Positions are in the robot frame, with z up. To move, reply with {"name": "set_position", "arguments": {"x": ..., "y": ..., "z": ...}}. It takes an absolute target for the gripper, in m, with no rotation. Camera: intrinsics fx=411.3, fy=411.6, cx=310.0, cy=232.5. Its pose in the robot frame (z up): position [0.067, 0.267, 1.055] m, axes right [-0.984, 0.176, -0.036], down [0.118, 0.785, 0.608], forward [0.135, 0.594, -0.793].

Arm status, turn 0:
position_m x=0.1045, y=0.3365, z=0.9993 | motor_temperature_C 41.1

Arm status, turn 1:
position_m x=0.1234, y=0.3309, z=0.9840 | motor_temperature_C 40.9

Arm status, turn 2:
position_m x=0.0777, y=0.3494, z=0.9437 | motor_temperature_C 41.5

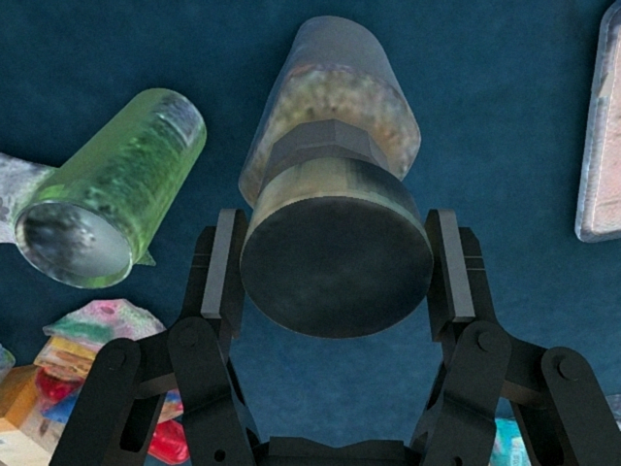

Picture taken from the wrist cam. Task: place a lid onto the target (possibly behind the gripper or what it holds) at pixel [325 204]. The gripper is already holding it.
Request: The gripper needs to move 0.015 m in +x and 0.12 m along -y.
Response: {"name": "set_position", "arguments": {"x": 0.0927, "y": 0.2294, "z": 0.9437}}

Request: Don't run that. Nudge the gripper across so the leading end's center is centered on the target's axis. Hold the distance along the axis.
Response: {"name": "set_position", "arguments": {"x": 0.0811, "y": 0.3493, "z": 0.9437}}
